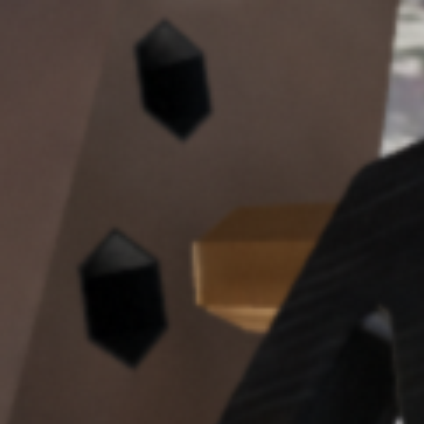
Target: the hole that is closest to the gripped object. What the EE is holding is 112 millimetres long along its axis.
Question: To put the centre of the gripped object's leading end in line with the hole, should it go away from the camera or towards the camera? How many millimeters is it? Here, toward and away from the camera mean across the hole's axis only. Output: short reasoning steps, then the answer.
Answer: Leading end at [232, 268], hole at [124, 298]
Gap along the axis ≈ 9.2 mm
Pushed straight in, it lands at [155, 285]
Its miss has a component of 33.4 px away from the camera
Scale that way ≈ 6.89 px/mm
Offset = 33.4 / 6.89 = 4.8 mm
=> towards, 4.8 mm
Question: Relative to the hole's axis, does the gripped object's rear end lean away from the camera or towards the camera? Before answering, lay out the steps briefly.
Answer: If it were straight, the gripped object would be seen about 54° from end-on
It's seen about 34° from end-on
Its rear end leans 54 - 34 = 20° towards the camera, so its leading end points away from the camera
=> towards
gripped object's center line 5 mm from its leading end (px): [263, 268]
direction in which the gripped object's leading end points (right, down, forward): [-0.62, 0.16, 0.77]
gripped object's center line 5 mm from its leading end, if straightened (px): [276, 259]
